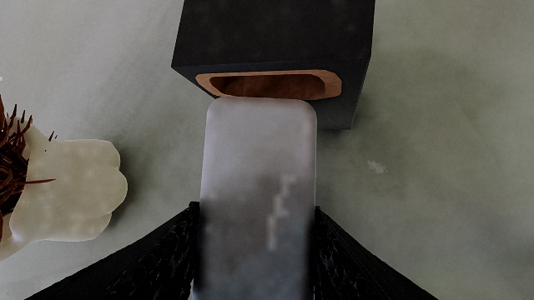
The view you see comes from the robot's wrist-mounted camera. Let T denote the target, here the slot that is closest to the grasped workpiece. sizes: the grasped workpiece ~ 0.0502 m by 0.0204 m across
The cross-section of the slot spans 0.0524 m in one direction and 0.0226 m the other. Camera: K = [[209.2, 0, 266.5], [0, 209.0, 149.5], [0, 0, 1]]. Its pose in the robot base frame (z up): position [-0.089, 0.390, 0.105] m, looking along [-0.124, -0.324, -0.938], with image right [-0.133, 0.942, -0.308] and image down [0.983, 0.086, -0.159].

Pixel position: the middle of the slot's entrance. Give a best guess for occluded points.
[265, 87]
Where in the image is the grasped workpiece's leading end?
[263, 100]
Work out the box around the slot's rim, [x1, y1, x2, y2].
[210, 74, 325, 97]
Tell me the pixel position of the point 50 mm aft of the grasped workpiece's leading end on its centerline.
[257, 208]
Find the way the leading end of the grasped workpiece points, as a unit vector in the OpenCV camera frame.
[0.05, -0.99, 0.12]
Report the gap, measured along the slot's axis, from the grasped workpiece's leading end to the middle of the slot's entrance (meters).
0.004 m
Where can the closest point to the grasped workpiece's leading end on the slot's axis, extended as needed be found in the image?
[264, 96]
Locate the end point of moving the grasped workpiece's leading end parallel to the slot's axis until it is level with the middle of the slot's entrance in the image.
[264, 92]
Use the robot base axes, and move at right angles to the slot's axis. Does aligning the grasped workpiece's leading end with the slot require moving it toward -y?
No
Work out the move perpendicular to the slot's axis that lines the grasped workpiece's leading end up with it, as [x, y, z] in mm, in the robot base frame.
[0.0, 2.3, 4.8]
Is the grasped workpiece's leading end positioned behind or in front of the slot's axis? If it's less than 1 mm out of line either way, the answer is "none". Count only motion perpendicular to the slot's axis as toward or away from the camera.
Behind
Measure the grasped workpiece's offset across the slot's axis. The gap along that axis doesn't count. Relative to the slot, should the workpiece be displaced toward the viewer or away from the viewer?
Toward the viewer
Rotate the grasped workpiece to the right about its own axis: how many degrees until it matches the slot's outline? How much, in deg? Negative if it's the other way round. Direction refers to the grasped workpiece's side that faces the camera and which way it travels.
-19
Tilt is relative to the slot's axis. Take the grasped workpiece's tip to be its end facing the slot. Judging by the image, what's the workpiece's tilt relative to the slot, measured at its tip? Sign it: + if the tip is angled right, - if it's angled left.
-5°
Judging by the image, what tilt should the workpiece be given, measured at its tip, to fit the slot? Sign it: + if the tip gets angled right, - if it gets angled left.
5°
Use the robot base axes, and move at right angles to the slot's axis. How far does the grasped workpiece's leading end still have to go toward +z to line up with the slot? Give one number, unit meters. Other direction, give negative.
0.005
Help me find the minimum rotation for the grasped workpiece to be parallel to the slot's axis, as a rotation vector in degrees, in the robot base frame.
[0, -2, -5]
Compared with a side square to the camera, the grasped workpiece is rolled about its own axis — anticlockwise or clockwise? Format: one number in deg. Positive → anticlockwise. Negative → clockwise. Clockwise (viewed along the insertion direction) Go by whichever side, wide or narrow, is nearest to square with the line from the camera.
1
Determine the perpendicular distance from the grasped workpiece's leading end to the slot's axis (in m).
0.005 m
